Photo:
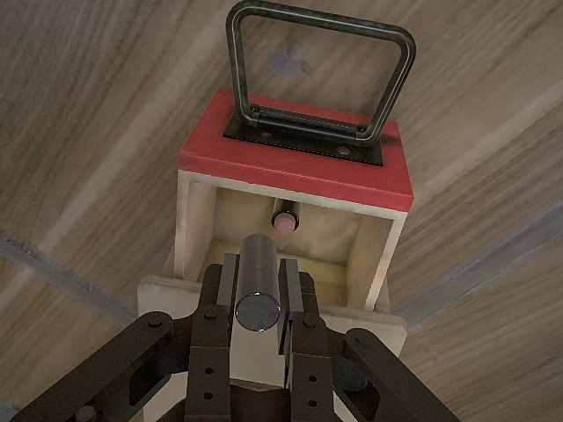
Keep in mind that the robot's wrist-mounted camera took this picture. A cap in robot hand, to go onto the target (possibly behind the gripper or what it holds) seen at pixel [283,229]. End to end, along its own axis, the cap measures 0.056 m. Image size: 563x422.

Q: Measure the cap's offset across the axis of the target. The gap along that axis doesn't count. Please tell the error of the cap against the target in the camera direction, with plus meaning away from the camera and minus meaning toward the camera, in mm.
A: -4.9 mm
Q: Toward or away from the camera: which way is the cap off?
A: Toward the camera
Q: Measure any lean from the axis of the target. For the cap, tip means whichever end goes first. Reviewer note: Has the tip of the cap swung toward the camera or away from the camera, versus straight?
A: The tip has swung 14° away from the camera.
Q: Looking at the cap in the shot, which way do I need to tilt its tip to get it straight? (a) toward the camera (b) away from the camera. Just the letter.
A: a
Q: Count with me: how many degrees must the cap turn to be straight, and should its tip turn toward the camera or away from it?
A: 14 degrees, toward the camera.
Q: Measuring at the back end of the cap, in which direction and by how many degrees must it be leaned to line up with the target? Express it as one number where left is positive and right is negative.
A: +6°
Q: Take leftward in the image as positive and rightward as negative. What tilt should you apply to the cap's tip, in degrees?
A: -6°
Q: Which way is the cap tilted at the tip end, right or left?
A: Left
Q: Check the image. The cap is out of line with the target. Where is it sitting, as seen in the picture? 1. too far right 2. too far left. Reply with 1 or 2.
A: 2
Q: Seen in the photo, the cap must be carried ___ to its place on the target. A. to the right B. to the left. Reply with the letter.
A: A
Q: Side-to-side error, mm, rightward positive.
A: -11.4 mm
